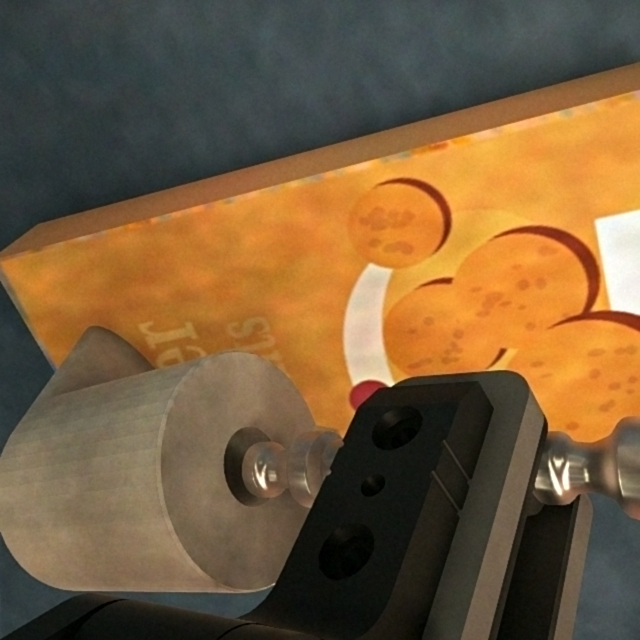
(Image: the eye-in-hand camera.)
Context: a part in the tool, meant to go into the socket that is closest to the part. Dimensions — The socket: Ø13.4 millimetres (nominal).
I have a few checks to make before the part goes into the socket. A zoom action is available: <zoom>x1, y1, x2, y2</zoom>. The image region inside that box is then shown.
<zoom>170, 360, 350, 540</zoom>
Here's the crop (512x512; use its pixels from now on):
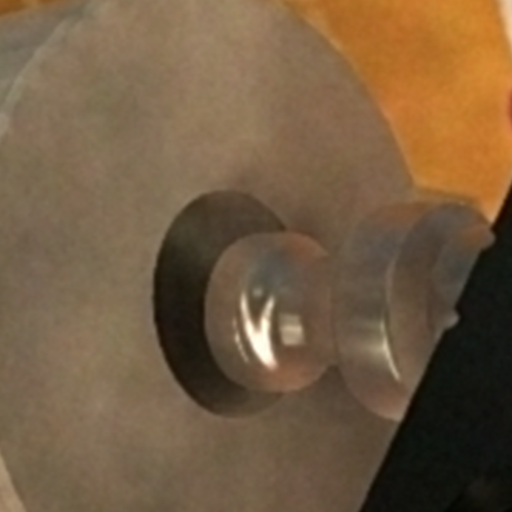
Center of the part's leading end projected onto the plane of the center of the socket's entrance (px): (236, 312)
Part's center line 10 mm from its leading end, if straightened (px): (372, 295)
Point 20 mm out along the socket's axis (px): (502, 267)
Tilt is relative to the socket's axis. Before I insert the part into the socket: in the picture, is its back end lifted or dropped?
Dropped
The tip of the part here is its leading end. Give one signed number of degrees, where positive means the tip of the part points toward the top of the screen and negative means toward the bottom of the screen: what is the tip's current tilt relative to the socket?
5
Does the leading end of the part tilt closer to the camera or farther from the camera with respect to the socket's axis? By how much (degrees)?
0°
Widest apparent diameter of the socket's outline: 229 px
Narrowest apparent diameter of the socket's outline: 155 px
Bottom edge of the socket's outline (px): (246, 418)
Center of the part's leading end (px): (243, 311)
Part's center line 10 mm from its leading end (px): (372, 310)
